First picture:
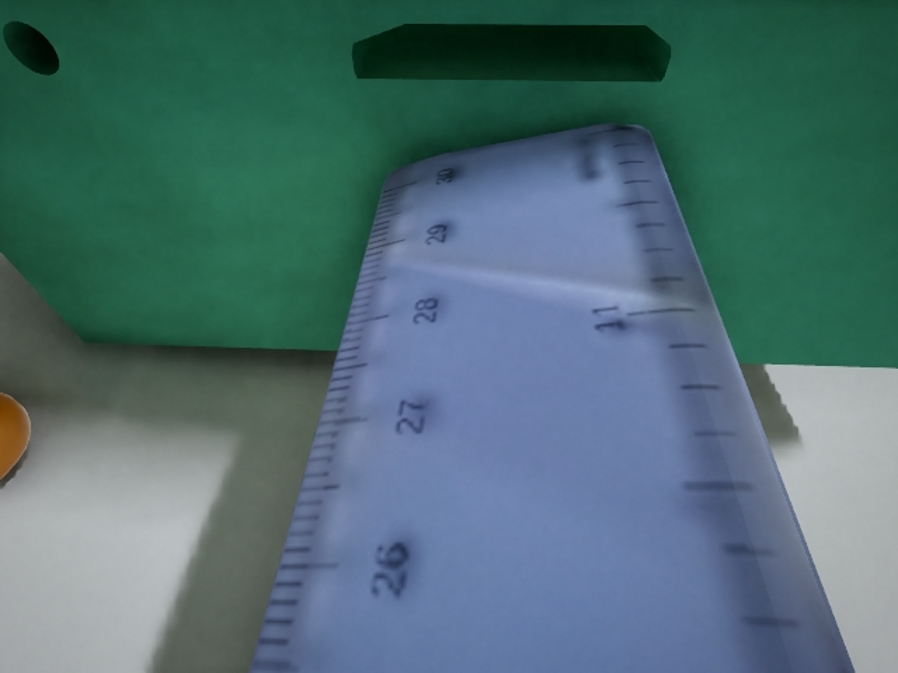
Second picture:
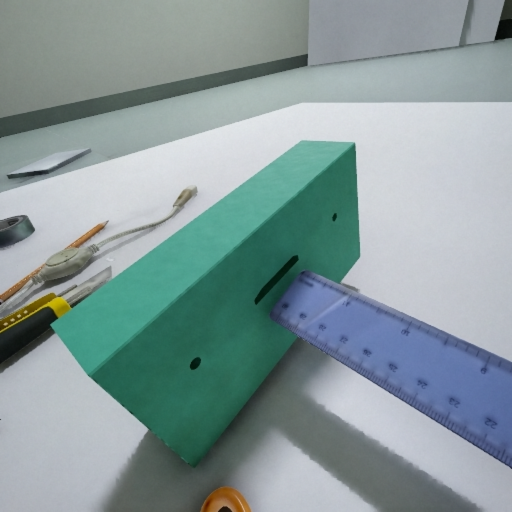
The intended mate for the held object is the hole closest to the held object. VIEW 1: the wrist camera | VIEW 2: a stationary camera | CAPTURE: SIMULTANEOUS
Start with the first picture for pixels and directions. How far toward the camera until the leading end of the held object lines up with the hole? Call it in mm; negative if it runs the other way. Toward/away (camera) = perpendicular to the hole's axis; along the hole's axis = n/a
9.0

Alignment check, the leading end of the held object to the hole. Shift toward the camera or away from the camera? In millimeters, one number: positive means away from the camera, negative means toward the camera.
-9.0

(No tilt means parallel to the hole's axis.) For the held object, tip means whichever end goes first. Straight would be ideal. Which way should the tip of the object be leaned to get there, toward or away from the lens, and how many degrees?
Away from the lens, 4°

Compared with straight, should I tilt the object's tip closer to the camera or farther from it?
Farther from the camera.

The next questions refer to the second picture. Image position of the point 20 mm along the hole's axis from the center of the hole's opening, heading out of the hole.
(313, 291)

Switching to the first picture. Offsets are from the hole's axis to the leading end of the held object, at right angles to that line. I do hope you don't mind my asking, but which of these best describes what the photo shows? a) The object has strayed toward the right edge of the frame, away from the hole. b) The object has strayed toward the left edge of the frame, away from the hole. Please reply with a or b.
b

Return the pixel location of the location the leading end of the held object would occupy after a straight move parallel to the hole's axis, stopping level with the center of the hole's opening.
(504, 138)

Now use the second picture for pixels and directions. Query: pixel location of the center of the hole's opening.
(277, 277)

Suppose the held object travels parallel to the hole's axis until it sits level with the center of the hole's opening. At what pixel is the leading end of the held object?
(281, 290)

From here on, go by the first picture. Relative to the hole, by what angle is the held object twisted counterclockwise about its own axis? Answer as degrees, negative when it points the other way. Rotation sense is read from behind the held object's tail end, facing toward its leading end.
14

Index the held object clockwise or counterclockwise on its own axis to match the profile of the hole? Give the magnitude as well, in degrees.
14° clockwise

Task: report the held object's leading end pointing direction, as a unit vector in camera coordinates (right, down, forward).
[0.08, -0.79, 0.61]

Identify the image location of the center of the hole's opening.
(509, 53)

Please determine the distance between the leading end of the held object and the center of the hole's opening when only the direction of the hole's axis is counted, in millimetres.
2.1

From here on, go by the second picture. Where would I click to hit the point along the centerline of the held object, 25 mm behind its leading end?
(329, 315)

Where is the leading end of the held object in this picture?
(284, 291)

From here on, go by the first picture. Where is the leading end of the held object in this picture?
(504, 146)

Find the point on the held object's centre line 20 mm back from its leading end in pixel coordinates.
(504, 261)
